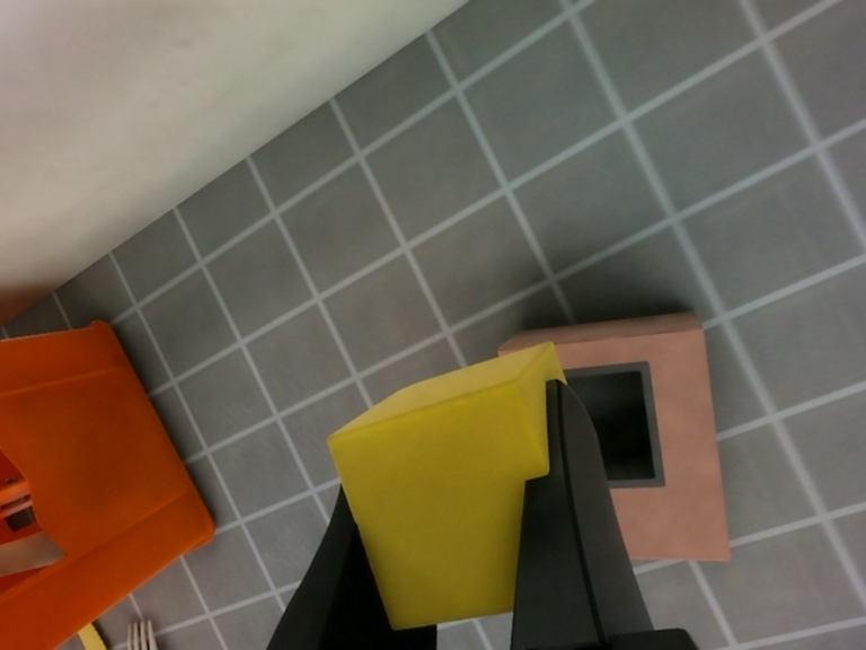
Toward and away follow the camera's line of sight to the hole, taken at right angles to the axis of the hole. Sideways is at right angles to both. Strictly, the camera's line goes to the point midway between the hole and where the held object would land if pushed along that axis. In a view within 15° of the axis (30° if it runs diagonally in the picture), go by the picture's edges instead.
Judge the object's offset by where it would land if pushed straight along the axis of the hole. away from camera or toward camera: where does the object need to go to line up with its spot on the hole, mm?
away from camera, 14 mm
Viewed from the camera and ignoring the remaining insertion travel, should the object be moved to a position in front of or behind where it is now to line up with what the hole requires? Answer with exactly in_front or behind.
behind
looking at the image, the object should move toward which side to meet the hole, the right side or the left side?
the right side
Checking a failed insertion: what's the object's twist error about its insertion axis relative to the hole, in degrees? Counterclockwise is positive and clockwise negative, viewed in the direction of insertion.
11°
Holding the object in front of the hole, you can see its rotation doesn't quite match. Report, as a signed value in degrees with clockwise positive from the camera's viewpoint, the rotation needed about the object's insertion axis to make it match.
+11 degrees
